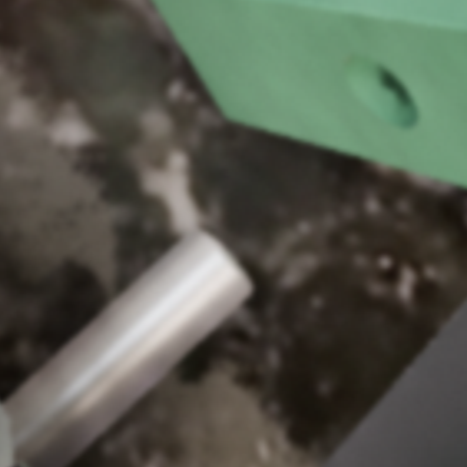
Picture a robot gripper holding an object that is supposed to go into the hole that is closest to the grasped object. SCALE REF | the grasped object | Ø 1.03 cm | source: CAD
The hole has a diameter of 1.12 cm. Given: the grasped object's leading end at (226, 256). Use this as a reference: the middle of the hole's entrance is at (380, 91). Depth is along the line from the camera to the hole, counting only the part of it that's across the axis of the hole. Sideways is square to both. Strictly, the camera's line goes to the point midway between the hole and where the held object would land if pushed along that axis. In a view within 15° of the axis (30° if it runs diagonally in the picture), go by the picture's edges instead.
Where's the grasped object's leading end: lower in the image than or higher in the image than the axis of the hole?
lower
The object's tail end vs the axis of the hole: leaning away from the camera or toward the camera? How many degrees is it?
away, 8°
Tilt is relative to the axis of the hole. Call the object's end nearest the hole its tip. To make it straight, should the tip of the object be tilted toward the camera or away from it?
The tip should be tilted 8° away from the camera.
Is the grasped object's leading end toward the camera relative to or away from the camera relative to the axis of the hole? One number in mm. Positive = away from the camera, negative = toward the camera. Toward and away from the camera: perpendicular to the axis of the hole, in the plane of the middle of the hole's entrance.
11.7
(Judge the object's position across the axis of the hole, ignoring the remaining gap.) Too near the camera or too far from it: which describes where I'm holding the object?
Too far from it.
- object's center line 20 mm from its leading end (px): (104, 369)
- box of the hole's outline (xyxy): [343, 54, 418, 128]
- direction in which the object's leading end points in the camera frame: [0.75, -0.66, 0.12]
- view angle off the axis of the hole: 65°
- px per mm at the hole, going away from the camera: 3.7
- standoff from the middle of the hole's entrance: 24.1 mm
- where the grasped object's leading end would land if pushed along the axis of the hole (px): (360, 128)
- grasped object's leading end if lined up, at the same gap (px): (239, 226)
